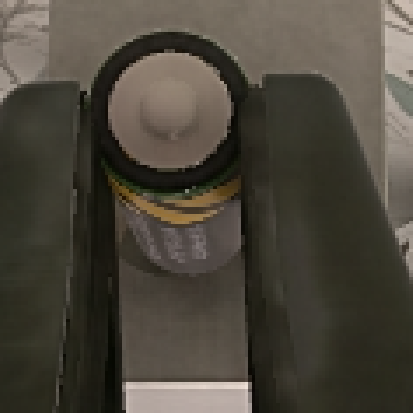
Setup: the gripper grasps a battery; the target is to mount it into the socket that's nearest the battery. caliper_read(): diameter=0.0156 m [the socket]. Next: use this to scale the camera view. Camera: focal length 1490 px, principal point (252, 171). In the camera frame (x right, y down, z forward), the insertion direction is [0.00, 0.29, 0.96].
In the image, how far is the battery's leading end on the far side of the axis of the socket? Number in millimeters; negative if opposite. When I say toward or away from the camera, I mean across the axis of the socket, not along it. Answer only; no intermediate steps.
-2.8

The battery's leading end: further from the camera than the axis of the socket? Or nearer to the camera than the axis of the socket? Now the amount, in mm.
Nearer, 2.8 mm

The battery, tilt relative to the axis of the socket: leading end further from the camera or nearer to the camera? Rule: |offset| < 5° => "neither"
Further

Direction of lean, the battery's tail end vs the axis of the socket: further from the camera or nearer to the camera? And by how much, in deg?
Nearer, 7°
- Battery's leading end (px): (191, 217)
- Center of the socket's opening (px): (177, 192)
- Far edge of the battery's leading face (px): (182, 161)
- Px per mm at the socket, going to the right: 11.2
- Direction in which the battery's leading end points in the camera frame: [-0.01, 0.18, 0.98]
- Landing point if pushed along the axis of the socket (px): (191, 221)
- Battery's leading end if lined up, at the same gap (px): (177, 188)
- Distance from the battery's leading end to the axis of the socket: 3.0 mm
